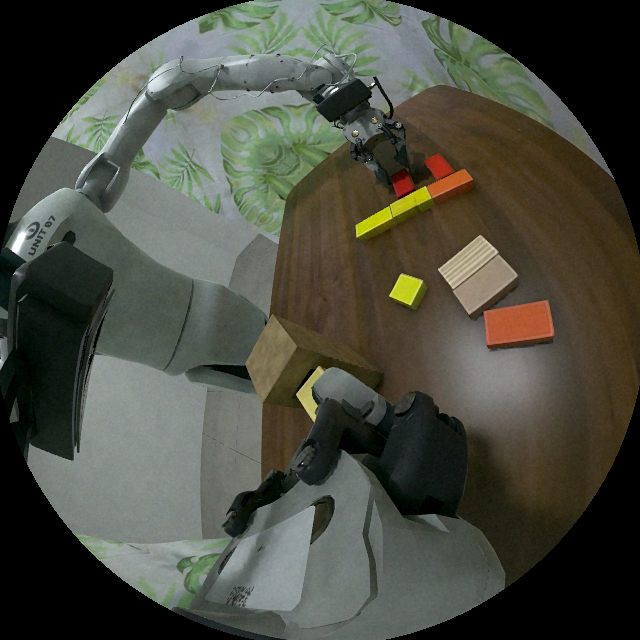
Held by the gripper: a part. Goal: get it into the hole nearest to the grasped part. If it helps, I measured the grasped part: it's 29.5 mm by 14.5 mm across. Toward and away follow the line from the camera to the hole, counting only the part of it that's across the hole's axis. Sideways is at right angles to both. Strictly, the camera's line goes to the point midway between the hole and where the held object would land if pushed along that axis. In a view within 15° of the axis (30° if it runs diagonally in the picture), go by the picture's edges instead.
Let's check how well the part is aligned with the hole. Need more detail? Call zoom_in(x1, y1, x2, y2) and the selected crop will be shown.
zoom_in(260, 330, 360, 430)
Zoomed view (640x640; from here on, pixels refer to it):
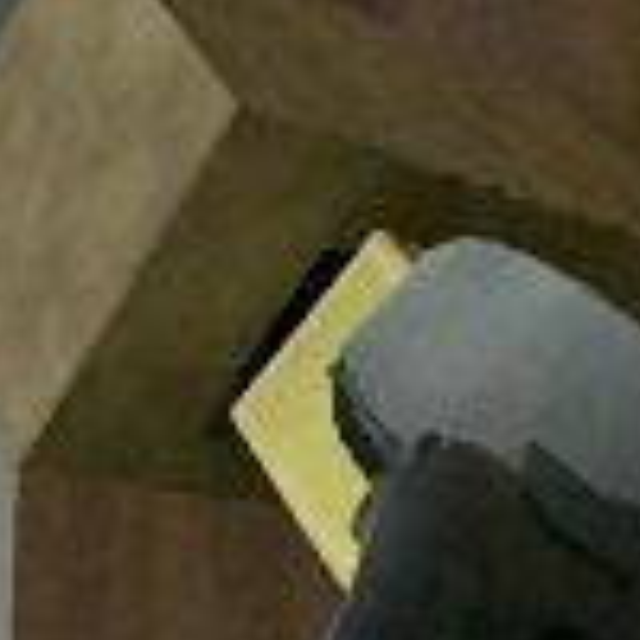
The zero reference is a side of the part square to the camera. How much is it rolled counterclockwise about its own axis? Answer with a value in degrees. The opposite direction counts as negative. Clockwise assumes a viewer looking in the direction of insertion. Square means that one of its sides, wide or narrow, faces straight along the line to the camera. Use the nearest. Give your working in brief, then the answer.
Across its leading end, its midline runs from [267, 426] to [415, 244]
Square to the camera, that would run from [240, 409] to [438, 264]
So it's rolled about 21° counterclockwise
Answer: 21
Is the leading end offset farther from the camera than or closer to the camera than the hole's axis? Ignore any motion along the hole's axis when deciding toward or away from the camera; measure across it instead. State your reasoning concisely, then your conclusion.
Leading end at [339, 337], hole at [305, 353]
Gap along the axis ≈ 3.0 mm
Pushed straight in, it lands at [328, 322]
Its miss has a component of 13.1 px closer to the camera
Scale that way ≈ 5.21 px/mm
Offset = 13.1 / 5.21 = 2.5 mm
Answer: Closer
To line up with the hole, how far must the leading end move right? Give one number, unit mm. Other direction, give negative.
-4.5
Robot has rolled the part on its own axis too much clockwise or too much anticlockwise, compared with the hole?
clockwise
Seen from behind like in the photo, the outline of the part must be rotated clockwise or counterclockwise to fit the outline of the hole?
counterclockwise
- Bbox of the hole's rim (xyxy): [197, 245, 414, 449]
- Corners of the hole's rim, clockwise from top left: [323, 245], [414, 269], [290, 449], [197, 436]
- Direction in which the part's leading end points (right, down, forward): [-0.47, -0.40, 0.78]
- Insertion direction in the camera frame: [-0.48, -0.43, 0.76]
